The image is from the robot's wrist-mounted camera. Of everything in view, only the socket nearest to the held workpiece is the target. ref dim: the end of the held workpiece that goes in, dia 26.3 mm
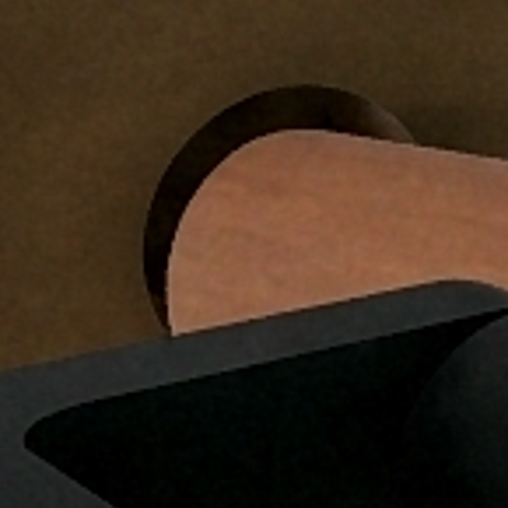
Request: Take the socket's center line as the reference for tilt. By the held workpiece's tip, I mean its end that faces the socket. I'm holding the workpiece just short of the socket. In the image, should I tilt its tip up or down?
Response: Up

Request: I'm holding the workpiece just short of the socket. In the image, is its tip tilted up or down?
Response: Down

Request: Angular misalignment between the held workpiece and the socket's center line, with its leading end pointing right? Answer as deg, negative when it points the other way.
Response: -16.3

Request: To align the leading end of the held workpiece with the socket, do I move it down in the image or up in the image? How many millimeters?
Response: Up, 1.6 mm

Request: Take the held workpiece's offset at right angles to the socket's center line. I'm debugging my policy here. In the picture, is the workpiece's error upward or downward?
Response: Downward
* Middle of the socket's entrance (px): x=296, y=238
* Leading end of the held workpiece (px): x=276, y=267
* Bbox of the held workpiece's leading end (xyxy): [158, 132, 385, 404]
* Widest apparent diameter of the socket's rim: 317 px
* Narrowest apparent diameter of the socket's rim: 282 px
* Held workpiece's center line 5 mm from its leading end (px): x=308, y=275
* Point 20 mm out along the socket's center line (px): x=372, y=298
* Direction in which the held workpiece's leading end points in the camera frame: [-0.66, -0.02, 0.75]
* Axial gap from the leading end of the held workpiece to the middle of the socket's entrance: 3.1 mm
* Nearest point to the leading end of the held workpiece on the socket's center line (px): x=306, y=246
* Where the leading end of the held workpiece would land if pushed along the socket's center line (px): x=266, y=258
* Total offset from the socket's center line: 3.3 mm
